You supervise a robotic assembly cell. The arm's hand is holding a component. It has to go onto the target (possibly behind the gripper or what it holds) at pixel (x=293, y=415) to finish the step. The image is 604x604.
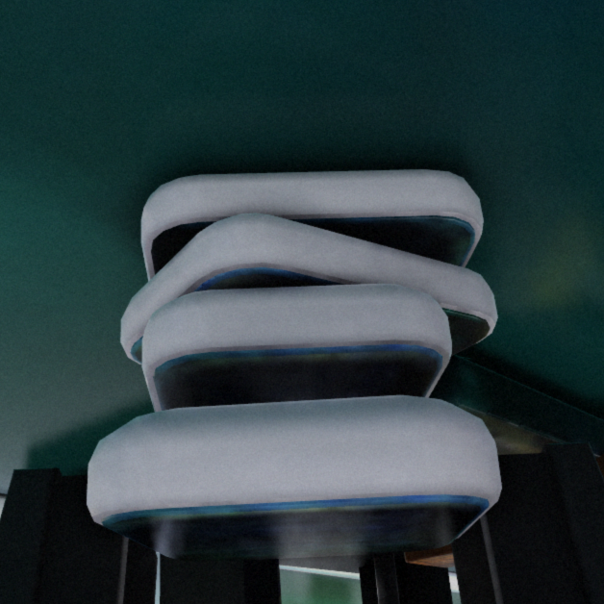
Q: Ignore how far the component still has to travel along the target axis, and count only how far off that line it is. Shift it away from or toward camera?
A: Away
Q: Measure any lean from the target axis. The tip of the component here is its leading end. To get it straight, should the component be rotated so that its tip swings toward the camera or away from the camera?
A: Away from the camera
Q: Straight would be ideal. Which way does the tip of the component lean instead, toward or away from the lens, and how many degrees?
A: Toward the lens, 4°
